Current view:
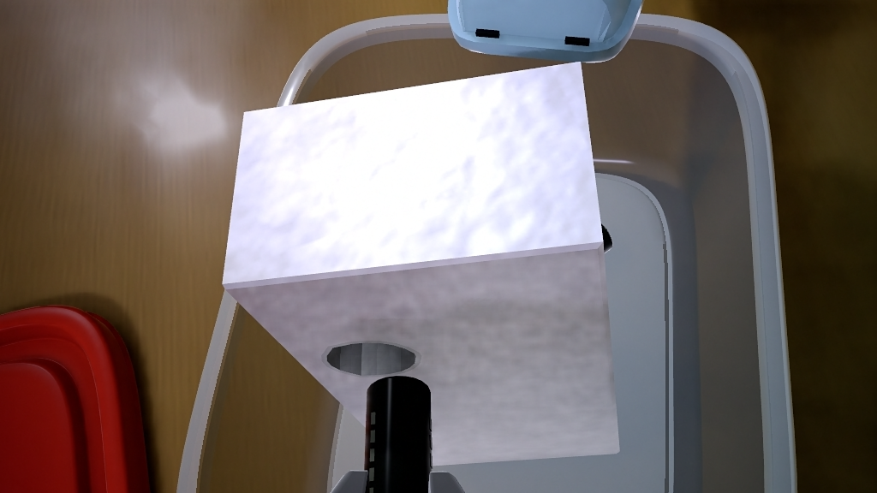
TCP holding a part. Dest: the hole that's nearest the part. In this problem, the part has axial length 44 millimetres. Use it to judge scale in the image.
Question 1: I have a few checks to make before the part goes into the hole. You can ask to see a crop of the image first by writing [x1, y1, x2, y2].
[290, 213, 570, 493]
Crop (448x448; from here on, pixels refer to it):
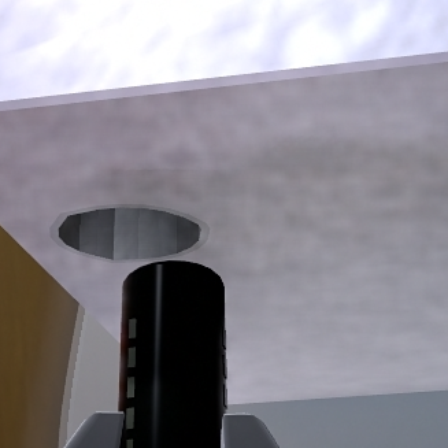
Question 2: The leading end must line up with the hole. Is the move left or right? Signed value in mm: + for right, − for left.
-5
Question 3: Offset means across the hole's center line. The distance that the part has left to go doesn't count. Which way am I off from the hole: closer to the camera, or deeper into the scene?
Closer to the camera.
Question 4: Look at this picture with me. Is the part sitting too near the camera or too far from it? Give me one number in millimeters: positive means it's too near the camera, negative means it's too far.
+5 mm
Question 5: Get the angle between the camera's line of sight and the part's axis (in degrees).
60°
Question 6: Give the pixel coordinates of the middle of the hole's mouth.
x=128, y=234
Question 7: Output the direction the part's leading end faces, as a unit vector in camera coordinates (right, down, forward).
[-0.02, -0.77, 0.63]
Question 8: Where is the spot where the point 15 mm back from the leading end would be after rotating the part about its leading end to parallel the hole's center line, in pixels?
x=171, y=422
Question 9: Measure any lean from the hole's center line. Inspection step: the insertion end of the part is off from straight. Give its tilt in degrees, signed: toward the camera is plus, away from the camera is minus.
-10°
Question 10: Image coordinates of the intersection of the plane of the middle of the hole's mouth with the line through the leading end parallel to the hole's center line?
x=173, y=219
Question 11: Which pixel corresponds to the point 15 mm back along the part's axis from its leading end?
x=172, y=413
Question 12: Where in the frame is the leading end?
x=173, y=272
